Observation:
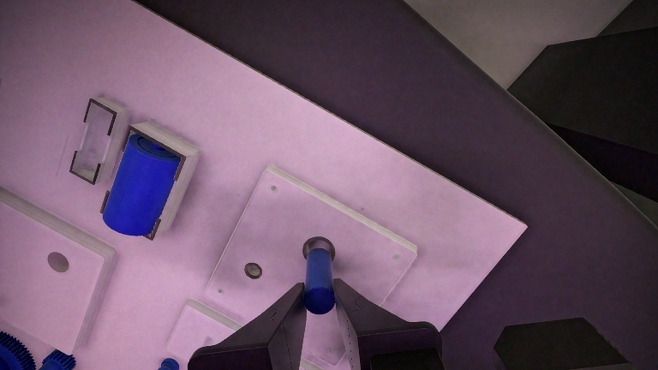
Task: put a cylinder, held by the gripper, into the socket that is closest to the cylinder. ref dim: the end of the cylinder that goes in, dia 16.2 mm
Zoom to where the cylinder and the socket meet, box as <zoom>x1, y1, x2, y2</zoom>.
<zoom>240, 220, 360, 340</zoom>
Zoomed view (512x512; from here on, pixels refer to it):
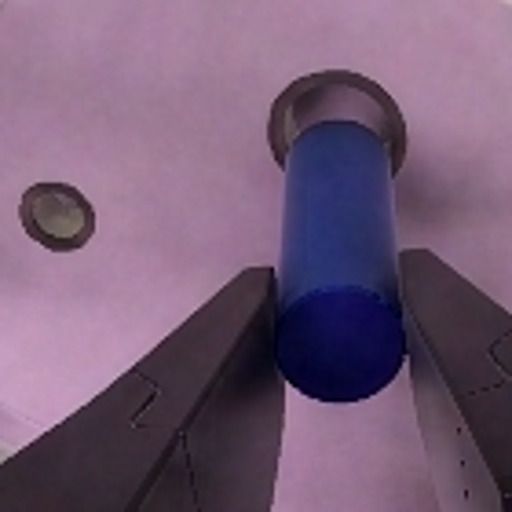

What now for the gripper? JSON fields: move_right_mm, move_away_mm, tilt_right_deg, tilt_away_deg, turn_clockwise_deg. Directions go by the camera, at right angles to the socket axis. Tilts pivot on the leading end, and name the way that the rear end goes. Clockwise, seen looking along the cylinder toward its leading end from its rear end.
{"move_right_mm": -1.6, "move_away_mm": -3.5, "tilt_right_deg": -8, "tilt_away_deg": 7, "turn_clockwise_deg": 0}

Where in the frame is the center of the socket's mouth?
(337, 134)

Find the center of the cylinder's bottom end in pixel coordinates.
(337, 166)

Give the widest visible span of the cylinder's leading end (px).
106 px

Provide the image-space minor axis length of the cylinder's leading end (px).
97 px

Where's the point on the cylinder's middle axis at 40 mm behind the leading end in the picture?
(340, 305)

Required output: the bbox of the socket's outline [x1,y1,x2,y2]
[282, 84, 392, 183]

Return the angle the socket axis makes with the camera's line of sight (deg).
30°

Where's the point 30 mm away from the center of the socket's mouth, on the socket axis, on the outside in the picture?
(301, 240)

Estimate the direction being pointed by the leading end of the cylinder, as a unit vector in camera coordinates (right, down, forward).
[-0.04, -0.23, 0.97]

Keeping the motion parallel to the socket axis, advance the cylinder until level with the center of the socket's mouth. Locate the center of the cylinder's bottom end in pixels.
(340, 156)
